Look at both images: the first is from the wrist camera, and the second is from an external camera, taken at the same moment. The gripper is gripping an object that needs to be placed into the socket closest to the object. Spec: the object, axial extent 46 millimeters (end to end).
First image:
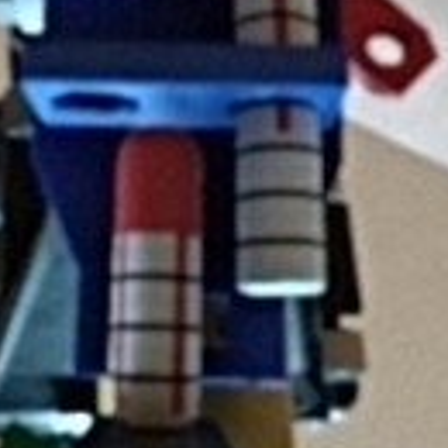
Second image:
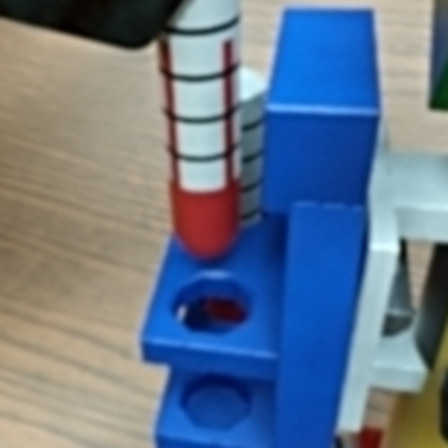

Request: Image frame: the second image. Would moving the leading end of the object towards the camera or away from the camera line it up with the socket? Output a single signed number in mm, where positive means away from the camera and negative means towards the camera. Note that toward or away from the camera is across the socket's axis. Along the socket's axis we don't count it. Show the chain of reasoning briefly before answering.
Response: The second image: leading end at (206, 241), socket at (212, 301)
The first image: leading end at (161, 130), socket at (97, 103)
Let g be the gap along the axis, d the offset away from the second image's camera, and s the offset to the right in the second image
s ≈ -0.5 mm
In the second image it looks 8.0 mm out along the axis: 0.69 g + 0.73 d = 8.0
In the first image it looks 2.7 mm out along the axis: 0.96 g - 0.08 d + 0.25 s = 2.7
Solving: g = 3.6 mm, d = 7.6 mm
Answer: -7.6
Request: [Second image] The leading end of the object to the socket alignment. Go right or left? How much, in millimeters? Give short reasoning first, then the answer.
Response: Leading end at (206, 241), socket at (212, 301)
Gap along the axis ≈ 3.6 mm
Pushed straight in, it lands at (207, 261)
Its miss has a component of 3.7 px left
Scale that way ≈ 7.51 px/mm
Offset = 3.7 / 7.51 = 0.5 mm
Answer: Right, 0.5 mm
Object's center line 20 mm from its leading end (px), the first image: (156, 315)
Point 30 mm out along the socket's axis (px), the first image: (86, 376)
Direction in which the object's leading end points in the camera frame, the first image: [0.03, -0.97, 0.26]
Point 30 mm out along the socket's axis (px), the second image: (206, 92)
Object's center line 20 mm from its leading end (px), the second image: (200, 111)
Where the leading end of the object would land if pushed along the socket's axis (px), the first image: (161, 99)
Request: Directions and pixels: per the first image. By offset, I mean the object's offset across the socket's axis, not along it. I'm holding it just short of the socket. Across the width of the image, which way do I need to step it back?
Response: To the left.
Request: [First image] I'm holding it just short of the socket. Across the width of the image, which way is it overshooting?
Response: To the right.
